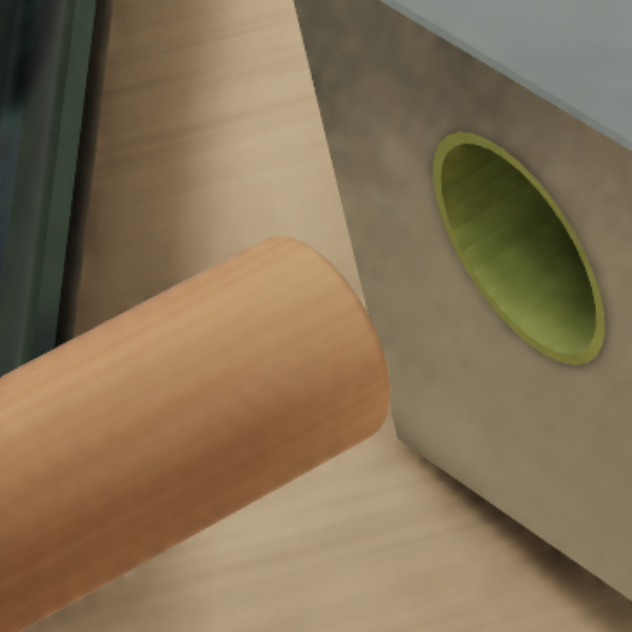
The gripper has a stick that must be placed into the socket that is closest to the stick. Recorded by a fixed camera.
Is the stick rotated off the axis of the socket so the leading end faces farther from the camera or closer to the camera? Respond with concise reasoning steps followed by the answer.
If it were straight, the stick would be seen about 68° from end-on
It's seen about 64° from end-on
Its back end leans 68 - 64 = 4° closer to the camera, so its leading end points farther from the camera
So: farther
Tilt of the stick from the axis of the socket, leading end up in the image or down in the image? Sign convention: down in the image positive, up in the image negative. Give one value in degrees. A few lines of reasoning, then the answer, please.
Leading end at [327, 332]
30 mm back along its center line: [90, 460]
If it were straight, that would be at [94, 480]
The difference has a component of 19.4 px up in the image
At about 9.92 px/mm, that's 19.4 / 9.92 = 2.0 mm
Its back end leans asin(2.0 / 30) = 4° that way, so its leading end points down in the image
So: +4
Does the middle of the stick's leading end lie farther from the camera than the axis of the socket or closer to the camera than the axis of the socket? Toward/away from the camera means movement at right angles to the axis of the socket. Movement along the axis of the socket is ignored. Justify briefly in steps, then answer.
Leading end at [327, 332], socket at [517, 249]
Gap along the axis ≈ 21.6 mm
Pushed straight in, it lands at [486, 231]
Its miss has a component of 16.4 px farther from the camera
Scale that way ≈ 3.96 px/mm
Offset = 16.4 / 3.96 = 4.1 mm
So: farther
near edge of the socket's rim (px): [561, 221]
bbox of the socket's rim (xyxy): [441, 144, 595, 352]
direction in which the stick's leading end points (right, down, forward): [0.76, -0.41, 0.50]
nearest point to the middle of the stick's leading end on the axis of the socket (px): [357, 351]
